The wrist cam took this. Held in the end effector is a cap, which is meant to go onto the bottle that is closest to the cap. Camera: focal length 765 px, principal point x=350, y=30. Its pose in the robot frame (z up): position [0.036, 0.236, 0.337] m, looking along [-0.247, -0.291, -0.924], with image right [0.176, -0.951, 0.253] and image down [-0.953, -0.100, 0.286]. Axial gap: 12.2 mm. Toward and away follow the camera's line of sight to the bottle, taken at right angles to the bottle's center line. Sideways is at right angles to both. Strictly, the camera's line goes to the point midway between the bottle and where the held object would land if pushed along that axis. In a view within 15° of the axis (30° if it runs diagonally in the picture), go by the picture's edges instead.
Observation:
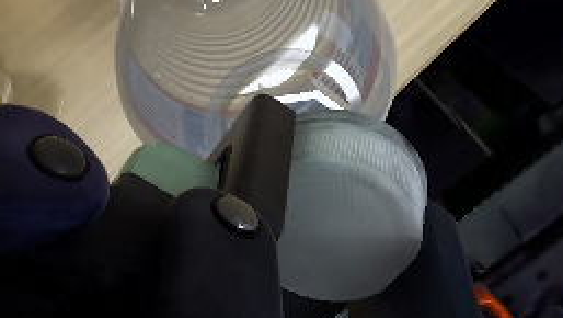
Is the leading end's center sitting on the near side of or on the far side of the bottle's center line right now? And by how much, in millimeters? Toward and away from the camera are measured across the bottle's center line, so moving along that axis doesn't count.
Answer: 1.7 mm to the far side
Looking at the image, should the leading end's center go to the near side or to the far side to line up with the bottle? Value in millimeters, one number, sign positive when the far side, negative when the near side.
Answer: -1.7
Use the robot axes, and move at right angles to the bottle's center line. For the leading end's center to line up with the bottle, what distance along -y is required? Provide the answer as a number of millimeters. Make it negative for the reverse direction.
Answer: -4.1
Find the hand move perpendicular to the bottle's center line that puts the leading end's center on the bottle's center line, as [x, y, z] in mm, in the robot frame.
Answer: [-0.6, 4.1, 0.0]
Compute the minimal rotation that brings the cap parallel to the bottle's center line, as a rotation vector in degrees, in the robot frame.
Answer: [18, 13, 0]
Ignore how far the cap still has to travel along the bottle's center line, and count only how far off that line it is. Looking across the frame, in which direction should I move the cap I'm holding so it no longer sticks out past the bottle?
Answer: To the left.
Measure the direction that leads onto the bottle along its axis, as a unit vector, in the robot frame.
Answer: [0.00, 0.00, -1.00]
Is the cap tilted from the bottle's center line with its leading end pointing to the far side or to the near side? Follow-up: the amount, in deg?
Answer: 2.0 degrees to the near side
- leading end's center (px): x=337, y=183
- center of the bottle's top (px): x=297, y=152
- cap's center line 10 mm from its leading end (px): x=330, y=225
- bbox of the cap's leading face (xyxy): [249, 107, 427, 251]
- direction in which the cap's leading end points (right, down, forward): [0.09, -0.45, 0.89]
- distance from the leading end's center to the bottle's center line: 4.2 mm
